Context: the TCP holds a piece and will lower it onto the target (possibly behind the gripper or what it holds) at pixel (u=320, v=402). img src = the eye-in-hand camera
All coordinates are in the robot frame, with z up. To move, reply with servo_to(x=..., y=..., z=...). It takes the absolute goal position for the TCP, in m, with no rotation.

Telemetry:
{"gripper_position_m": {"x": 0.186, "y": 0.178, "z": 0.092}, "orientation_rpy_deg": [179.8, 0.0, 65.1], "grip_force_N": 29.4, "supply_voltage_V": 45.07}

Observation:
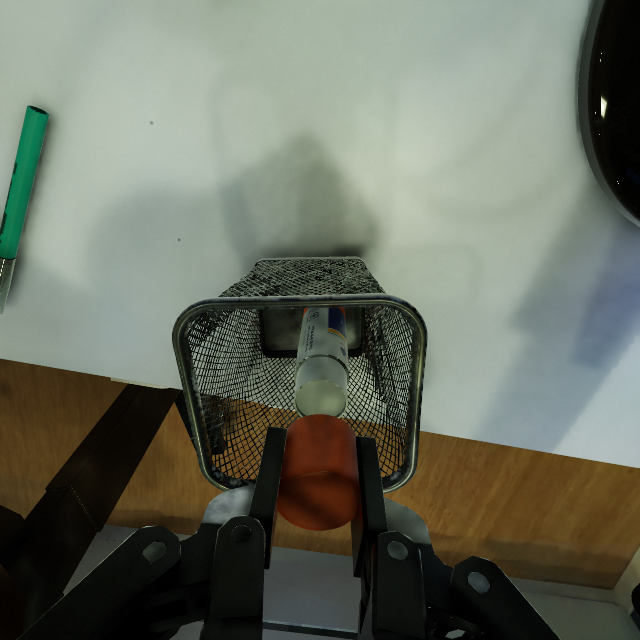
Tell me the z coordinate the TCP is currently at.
0.092 m
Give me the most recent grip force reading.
29.4 N
